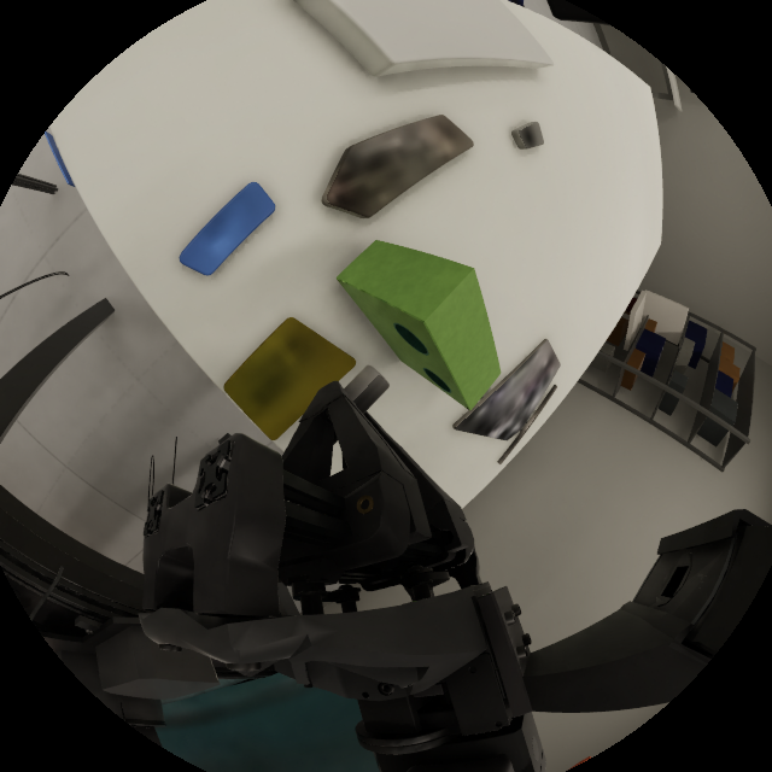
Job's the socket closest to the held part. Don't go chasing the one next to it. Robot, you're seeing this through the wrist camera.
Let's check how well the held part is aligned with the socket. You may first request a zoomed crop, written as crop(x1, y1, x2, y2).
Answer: crop(340, 300, 470, 430)
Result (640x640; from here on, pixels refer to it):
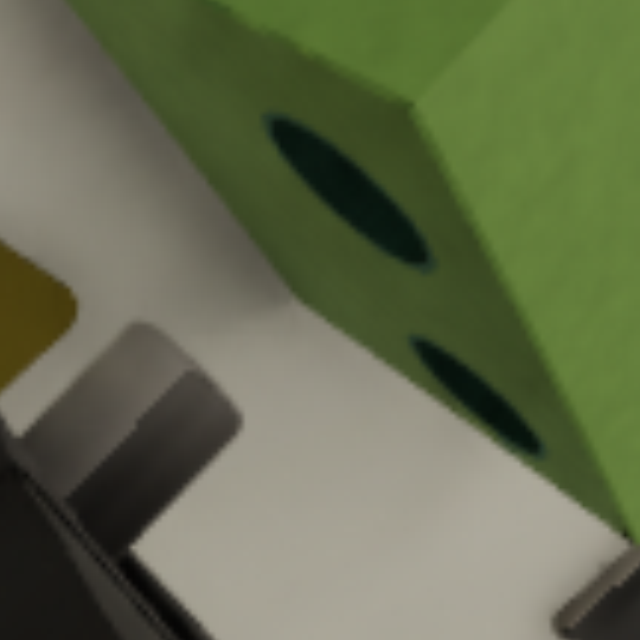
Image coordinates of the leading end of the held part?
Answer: [195, 365]
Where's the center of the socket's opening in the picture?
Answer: [348, 193]
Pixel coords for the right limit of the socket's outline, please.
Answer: [424, 264]
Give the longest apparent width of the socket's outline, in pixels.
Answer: 208
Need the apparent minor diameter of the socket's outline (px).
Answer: 47
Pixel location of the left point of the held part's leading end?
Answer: [139, 311]
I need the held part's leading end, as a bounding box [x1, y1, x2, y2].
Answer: [140, 311, 251, 419]
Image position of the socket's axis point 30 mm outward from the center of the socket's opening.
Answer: [152, 410]
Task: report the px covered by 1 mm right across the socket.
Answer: 9.7
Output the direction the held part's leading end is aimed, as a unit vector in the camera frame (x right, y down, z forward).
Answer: [0.69, -0.72, 0.04]
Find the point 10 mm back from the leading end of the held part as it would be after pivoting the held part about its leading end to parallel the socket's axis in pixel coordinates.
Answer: [130, 438]
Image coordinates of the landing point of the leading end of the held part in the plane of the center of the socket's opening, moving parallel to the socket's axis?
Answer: [346, 198]
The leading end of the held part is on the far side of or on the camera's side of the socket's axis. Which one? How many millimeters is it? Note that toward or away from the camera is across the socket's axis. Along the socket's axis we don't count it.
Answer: Can't tell exactly from this view: somewhere between 5.0 mm to the camera's side and 7.0 mm to the far side. I'd look again from closer, or from another side.
